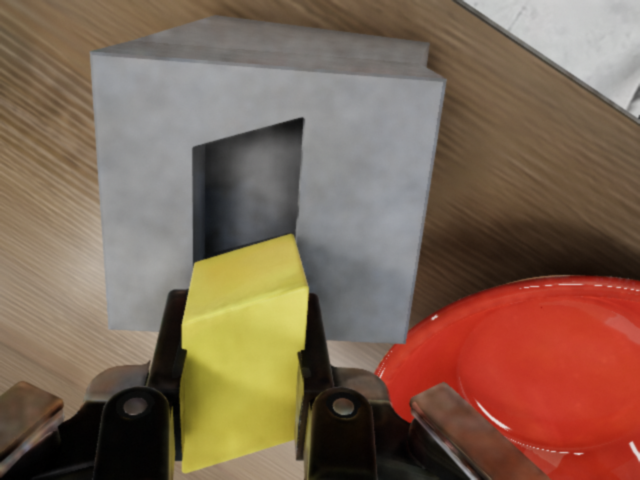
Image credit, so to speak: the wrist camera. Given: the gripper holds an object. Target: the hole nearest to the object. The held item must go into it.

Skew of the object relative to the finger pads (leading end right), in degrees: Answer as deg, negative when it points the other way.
0

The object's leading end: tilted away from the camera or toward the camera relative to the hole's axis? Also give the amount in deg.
5° away

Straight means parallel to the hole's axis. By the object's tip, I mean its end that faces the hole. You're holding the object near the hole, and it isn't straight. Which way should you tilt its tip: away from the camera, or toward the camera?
toward

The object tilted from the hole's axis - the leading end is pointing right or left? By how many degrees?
4° left

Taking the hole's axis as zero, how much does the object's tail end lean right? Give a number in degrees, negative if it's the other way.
+4

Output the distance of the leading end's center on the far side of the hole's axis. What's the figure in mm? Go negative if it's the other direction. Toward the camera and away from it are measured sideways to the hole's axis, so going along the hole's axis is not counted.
+30

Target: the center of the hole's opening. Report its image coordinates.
x=246, y=206

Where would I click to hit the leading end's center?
x=242, y=312

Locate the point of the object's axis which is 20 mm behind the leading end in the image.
x=241, y=347

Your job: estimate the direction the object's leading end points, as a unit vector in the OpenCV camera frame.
[-0.11, -0.32, 0.94]

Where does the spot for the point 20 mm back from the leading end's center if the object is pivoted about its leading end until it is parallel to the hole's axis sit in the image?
x=235, y=351

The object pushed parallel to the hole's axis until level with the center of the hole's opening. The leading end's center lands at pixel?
x=243, y=307
